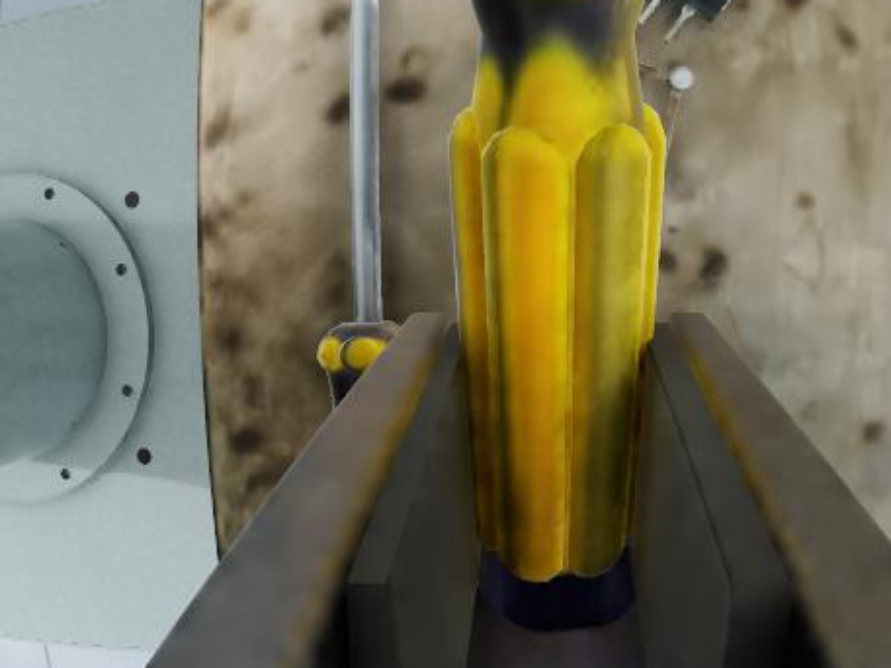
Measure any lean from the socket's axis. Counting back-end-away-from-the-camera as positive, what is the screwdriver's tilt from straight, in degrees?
-5 degrees
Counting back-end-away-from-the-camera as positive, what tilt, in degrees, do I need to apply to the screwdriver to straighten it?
5 degrees
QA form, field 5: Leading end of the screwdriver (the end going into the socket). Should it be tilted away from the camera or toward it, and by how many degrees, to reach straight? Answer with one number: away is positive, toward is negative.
-5°
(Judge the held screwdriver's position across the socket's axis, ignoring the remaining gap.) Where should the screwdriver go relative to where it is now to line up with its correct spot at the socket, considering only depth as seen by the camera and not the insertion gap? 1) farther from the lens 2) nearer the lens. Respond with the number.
2
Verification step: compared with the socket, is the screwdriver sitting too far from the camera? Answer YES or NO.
YES
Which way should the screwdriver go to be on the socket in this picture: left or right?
right
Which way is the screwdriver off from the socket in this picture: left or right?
left
